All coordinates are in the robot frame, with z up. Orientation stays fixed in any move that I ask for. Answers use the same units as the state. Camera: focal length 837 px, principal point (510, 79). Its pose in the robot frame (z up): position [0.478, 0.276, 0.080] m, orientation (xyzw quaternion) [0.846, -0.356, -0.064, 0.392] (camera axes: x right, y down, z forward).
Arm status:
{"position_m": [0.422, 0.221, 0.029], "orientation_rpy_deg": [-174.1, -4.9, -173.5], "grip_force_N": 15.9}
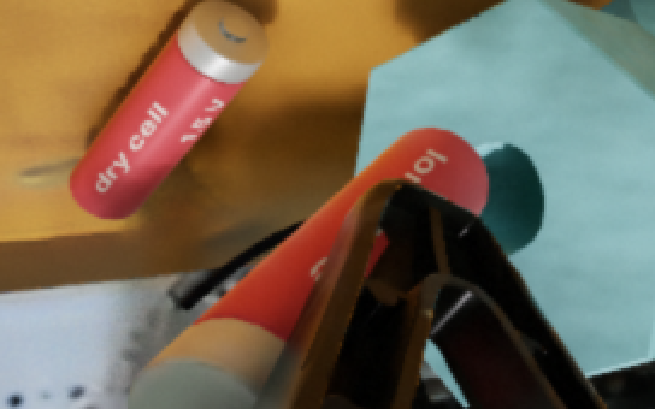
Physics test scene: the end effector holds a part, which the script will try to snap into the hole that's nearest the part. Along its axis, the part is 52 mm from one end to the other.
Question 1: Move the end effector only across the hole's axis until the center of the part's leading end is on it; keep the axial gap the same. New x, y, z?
[0.421, 0.219, 0.032]
